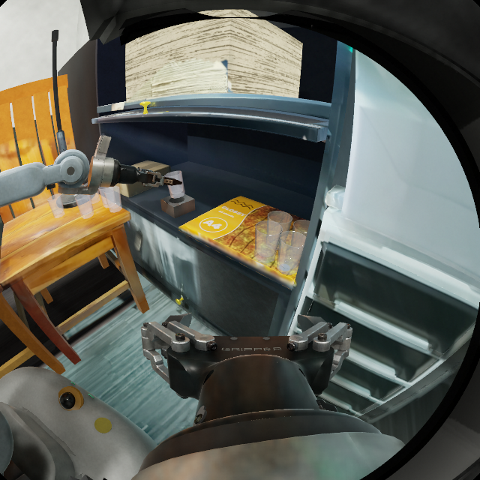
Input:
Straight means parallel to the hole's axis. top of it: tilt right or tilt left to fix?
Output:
right

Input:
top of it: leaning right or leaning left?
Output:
left
